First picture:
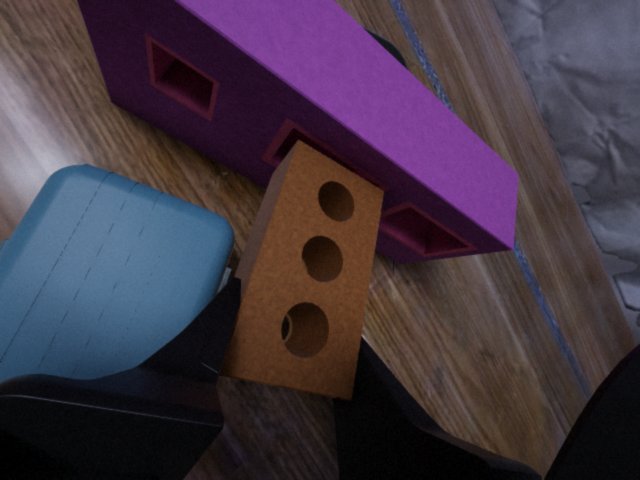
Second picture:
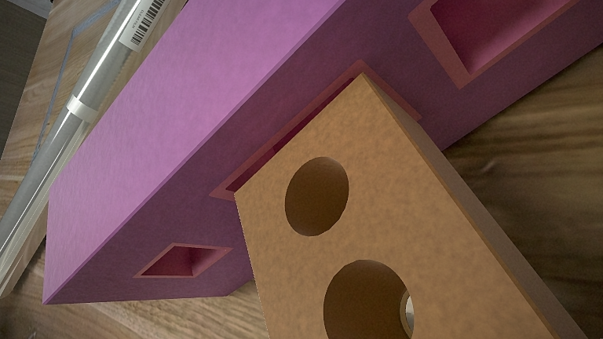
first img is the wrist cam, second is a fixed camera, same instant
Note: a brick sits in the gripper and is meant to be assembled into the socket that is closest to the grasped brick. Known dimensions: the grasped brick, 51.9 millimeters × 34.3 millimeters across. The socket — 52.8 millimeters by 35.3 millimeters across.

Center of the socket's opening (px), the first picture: [322, 172]
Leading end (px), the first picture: [327, 182]
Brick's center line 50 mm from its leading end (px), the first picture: [304, 267]
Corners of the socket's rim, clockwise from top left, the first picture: [293, 127], [379, 186], [343, 205], [269, 160]
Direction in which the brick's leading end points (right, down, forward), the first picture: [0.22, -0.89, 0.40]
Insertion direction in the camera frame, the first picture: [0.31, -0.89, 0.34]
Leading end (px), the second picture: [327, 158]
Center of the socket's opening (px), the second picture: [317, 155]
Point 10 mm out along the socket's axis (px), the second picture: [328, 180]
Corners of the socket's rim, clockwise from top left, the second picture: [224, 189], [351, 76], [407, 122], [295, 206]
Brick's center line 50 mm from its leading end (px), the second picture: [407, 318]
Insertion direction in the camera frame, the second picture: [-0.33, -0.79, 0.52]
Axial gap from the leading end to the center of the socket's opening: 4.6 mm
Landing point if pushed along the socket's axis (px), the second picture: [322, 147]
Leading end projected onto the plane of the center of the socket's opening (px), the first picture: [329, 175]
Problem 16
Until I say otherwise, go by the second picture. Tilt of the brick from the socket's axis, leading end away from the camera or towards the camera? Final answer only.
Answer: Away
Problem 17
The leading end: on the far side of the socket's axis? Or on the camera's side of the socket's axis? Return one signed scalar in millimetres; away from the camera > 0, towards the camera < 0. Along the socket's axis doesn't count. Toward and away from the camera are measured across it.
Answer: -3.1
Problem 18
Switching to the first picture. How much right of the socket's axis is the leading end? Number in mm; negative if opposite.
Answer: 4.0
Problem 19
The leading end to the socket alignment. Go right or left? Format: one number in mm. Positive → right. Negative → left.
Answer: -4.0
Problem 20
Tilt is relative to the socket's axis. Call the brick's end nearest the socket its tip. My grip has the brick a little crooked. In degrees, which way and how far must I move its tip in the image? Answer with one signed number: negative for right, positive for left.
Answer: -4.6°
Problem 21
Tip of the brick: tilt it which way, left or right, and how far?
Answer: 4.6° to the right
